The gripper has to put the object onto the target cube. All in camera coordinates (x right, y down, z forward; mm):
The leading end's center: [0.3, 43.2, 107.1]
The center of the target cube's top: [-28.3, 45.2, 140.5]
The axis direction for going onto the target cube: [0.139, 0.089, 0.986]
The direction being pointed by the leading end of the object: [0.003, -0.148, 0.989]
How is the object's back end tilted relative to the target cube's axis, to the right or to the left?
right
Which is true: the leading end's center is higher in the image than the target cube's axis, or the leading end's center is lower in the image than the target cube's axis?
lower
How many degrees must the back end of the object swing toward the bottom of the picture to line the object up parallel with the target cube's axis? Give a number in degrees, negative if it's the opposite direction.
-14
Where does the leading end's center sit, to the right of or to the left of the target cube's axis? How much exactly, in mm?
right, 32.9 mm
